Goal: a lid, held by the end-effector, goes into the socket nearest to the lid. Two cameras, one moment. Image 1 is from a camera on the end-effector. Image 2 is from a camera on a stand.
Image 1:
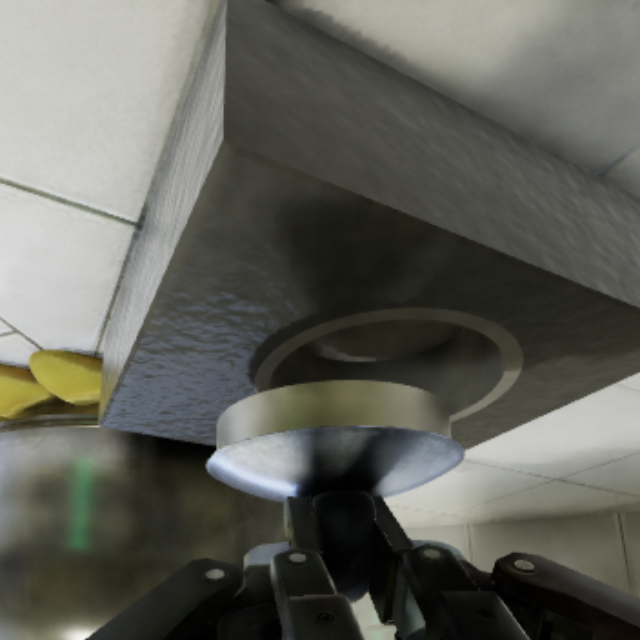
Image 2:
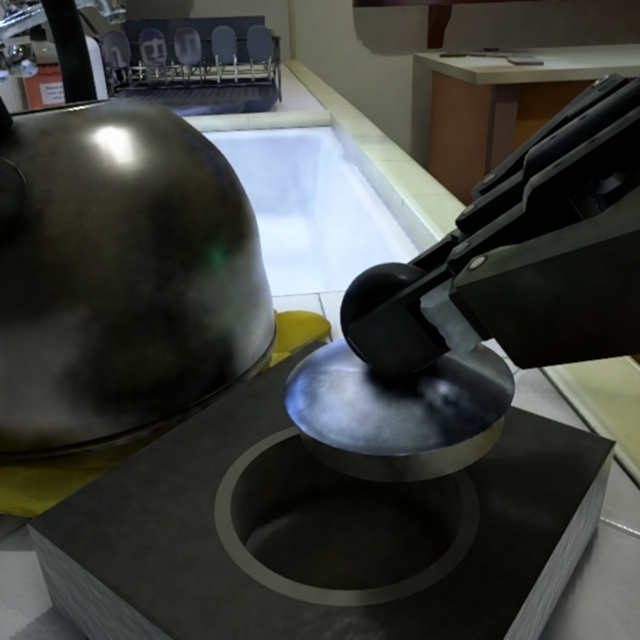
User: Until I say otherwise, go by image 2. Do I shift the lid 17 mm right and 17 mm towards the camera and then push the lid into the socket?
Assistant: No. That move goes the wrong way. Tilt the lid's rear end 5 degrees right, pivoting on its leading end. Move the lid 17 mm left and 17 mm towards the camera. Then push it straight in.
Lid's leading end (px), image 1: [330, 426]
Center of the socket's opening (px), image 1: [382, 386]
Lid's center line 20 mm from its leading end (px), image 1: [332, 491]
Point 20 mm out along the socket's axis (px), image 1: [385, 442]
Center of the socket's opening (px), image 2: [345, 495]
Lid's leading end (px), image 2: [398, 413]
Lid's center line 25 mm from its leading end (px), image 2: [393, 349]
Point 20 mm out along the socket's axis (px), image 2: [344, 446]
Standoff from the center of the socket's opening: 21 mm
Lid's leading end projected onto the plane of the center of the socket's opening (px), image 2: [397, 462]
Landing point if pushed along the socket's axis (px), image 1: [328, 363]
